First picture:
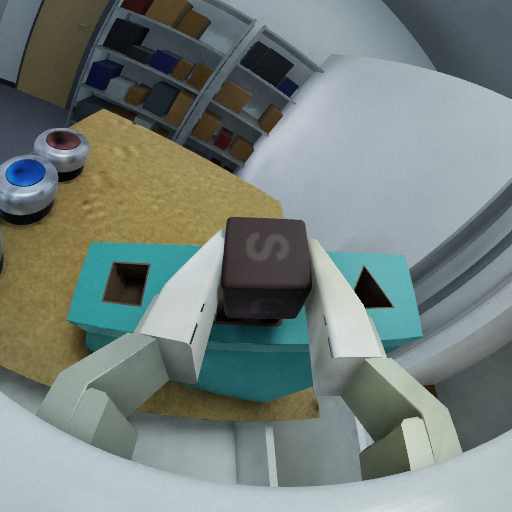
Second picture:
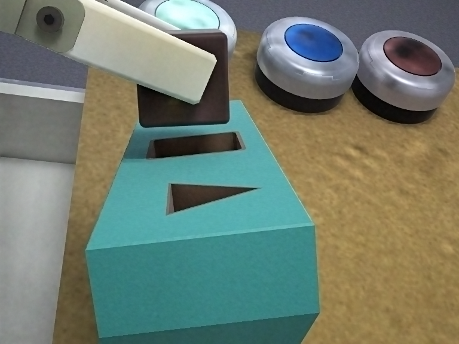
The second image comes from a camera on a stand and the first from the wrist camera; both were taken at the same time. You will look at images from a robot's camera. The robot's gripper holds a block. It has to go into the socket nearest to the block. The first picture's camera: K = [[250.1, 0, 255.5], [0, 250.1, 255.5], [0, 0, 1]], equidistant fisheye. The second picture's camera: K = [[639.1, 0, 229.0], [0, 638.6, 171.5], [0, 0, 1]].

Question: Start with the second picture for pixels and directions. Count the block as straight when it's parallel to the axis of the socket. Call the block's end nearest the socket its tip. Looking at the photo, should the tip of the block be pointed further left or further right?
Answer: It should be pointed further right.
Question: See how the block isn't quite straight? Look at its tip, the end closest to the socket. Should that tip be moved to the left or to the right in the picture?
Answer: Right
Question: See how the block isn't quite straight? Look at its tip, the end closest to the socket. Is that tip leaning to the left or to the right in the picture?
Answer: Left
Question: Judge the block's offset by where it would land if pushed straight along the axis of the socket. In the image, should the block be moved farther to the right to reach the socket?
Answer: Yes
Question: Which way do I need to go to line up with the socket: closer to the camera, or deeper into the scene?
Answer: Deeper into the scene.
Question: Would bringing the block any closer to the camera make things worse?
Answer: Yes
